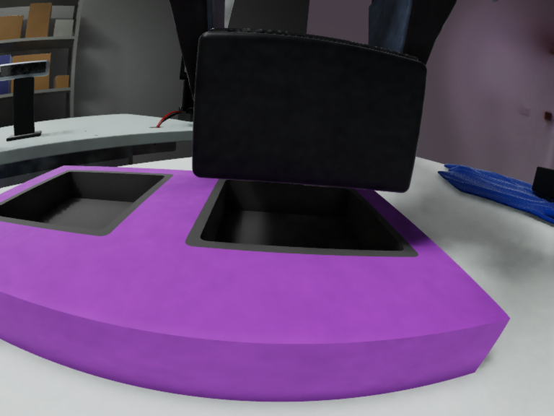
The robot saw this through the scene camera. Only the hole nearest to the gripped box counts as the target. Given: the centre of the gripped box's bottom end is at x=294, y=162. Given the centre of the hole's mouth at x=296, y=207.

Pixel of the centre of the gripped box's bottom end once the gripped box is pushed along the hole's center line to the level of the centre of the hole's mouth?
x=289, y=209
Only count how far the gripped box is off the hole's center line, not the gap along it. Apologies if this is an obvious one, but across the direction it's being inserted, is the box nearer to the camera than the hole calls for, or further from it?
nearer
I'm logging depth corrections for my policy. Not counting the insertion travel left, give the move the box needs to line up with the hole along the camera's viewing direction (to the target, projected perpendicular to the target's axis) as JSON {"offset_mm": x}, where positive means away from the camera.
{"offset_mm": 2.7}
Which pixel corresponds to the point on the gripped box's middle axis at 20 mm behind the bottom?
x=301, y=92
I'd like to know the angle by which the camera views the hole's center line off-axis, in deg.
70
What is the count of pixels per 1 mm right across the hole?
3.2
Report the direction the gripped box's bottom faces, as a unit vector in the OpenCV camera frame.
[-0.09, 0.93, 0.35]
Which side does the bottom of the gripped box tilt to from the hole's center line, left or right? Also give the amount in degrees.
1° right
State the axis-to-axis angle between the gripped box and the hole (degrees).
1
